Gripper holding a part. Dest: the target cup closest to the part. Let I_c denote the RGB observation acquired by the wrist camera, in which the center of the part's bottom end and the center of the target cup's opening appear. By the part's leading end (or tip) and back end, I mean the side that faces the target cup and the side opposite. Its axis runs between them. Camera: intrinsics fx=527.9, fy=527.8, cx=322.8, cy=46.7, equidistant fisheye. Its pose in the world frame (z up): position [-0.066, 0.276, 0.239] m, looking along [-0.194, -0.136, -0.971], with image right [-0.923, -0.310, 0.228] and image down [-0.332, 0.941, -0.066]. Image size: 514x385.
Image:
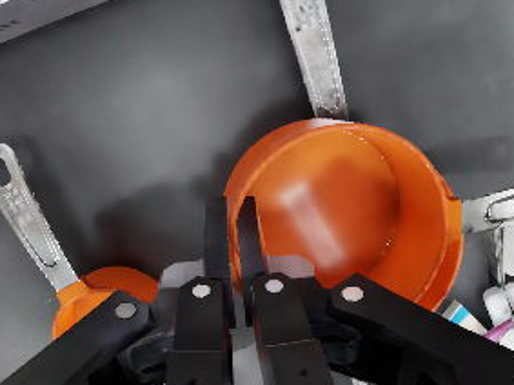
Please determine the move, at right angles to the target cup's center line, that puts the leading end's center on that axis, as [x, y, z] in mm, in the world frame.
[-25.7, 12.3, 0.0]
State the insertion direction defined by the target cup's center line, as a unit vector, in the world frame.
[0.00, 0.00, -1.00]
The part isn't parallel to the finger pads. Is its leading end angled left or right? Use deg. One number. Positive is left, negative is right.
5
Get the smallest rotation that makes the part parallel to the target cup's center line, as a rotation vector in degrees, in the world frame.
[0, 3, 0]
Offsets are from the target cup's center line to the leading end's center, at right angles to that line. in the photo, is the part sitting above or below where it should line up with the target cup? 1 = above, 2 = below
1
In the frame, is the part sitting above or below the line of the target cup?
Above
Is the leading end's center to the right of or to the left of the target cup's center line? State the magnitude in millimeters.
Left, 20.5 mm
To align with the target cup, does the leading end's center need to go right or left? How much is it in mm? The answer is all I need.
Right, 20.5 mm
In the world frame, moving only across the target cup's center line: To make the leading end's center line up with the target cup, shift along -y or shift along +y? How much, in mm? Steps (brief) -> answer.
Move right ≈ 20.5 mm, along [-0.95, -0.32, 0.00]
Move toward the bottom of the picture ≈ 19.8 mm, along [-0.32, 0.95, 0.00]
y: 20.5 × -0.32 + 19.8 × 0.95 = 12.2 mm
Answer: +y, 12.2 mm
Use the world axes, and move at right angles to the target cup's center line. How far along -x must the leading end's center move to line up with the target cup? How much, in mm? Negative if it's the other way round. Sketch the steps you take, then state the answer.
Move right ≈ 20.5 mm, along [-0.95, -0.32, 0.00]
Move toward the bottom of the picture ≈ 19.8 mm, along [-0.32, 0.95, 0.00]
x: 20.5 × -0.95 + 19.8 × -0.32 = -25.8 mm
Answer: 25.8
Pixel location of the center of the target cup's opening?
(364, 254)
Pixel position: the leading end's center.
(316, 212)
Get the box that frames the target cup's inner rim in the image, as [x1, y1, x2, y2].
[259, 151, 459, 347]
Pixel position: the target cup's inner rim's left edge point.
(257, 261)
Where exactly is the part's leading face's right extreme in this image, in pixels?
(402, 204)
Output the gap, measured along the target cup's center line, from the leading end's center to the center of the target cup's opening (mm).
4.7 mm
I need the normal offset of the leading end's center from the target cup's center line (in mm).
28.5 mm
